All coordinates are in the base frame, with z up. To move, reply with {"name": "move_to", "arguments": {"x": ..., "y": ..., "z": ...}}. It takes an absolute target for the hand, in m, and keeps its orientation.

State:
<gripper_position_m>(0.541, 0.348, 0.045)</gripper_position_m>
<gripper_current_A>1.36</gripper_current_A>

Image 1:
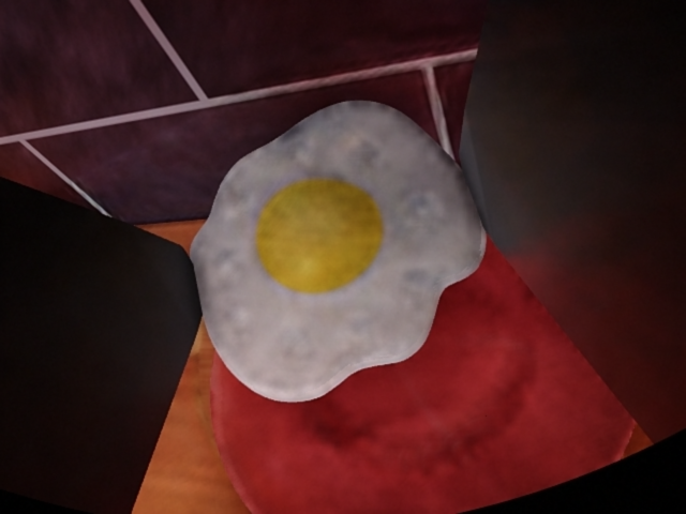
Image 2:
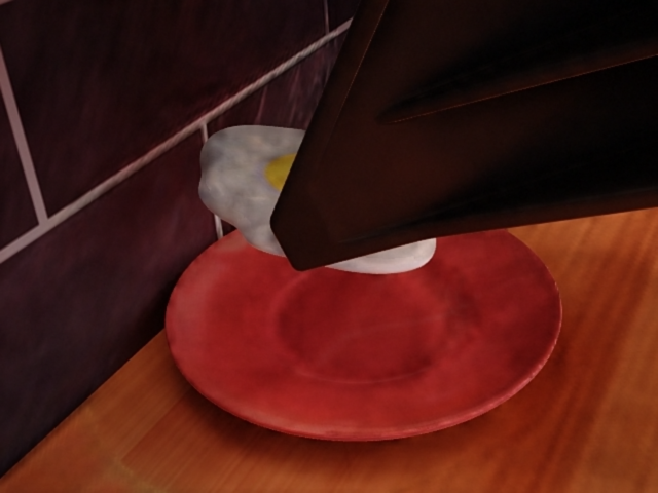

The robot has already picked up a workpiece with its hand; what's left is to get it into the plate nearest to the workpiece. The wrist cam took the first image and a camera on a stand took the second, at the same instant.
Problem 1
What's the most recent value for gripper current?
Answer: 1.36 A
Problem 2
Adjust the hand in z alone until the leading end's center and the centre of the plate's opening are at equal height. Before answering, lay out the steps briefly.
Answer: Now at (0.541, 0.348, 0.045)
Move by (0.000, 0.000, -0.028)
x: 0.541 + 0.000 = 0.541
y: 0.348 + 0.000 = 0.348
z: 0.045 - 0.028 = 0.017
Final answer: {"name": "move_to", "arguments": {"x": 0.541, "y": 0.348, "z": 0.017}}
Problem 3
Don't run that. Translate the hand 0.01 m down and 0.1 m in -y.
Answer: {"name": "move_to", "arguments": {"x": 0.541, "y": 0.248, "z": 0.035}}
